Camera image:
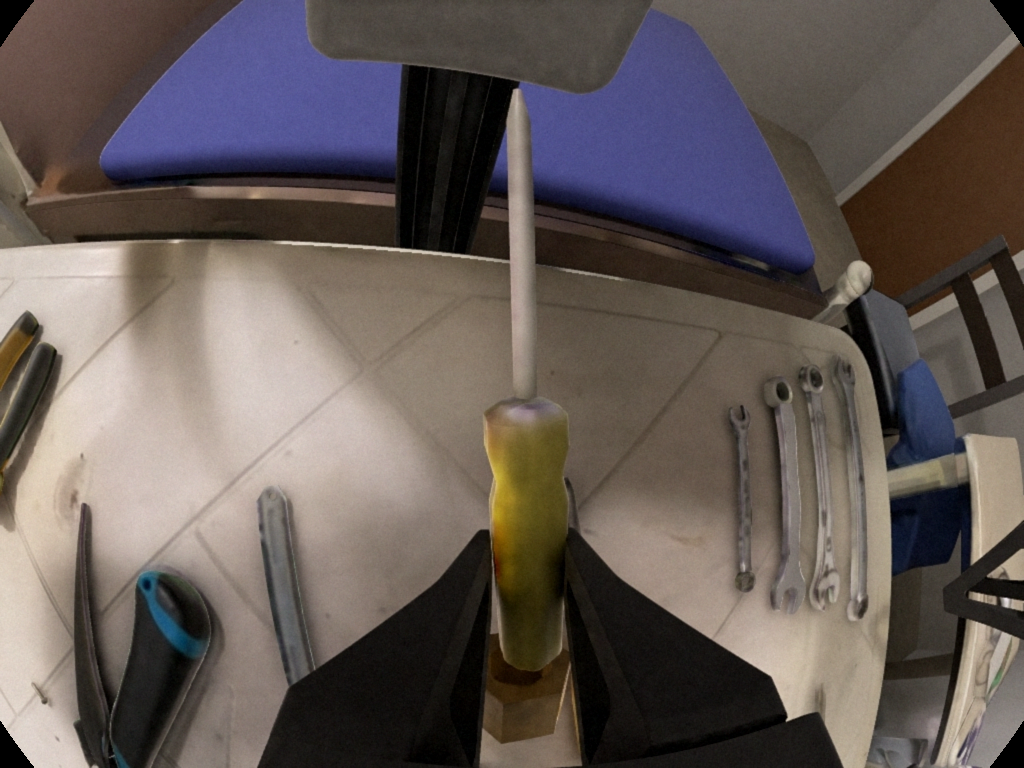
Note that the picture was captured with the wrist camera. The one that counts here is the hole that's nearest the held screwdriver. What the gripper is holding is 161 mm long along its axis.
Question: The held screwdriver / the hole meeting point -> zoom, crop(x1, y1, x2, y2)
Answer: crop(380, 490, 630, 740)
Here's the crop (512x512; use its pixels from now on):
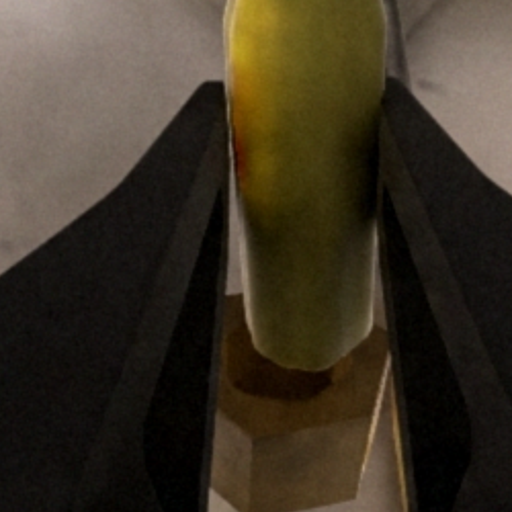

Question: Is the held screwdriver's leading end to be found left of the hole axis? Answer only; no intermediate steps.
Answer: no

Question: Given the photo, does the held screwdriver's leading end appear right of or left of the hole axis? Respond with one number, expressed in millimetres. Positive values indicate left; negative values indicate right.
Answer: -3.6

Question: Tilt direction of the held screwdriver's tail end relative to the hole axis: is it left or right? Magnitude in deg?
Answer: 3.6° left

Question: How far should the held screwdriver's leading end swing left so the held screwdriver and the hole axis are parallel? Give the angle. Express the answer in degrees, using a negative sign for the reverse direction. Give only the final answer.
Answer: 3.6

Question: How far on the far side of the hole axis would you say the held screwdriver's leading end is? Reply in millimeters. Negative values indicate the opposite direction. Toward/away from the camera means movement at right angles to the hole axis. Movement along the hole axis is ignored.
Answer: 0.4

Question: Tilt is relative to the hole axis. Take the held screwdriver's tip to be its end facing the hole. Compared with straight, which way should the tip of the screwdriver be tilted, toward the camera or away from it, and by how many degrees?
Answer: Toward the camera, 3.0°

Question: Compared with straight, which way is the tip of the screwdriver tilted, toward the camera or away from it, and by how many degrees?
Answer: Away from the camera, 3.0°
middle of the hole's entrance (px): [285, 354]
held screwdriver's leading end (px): [309, 343]
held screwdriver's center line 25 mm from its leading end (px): [309, 240]
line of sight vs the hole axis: 40.1°
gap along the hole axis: 2.9 mm
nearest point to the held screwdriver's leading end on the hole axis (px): [286, 343]
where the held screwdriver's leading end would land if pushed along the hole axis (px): [308, 354]
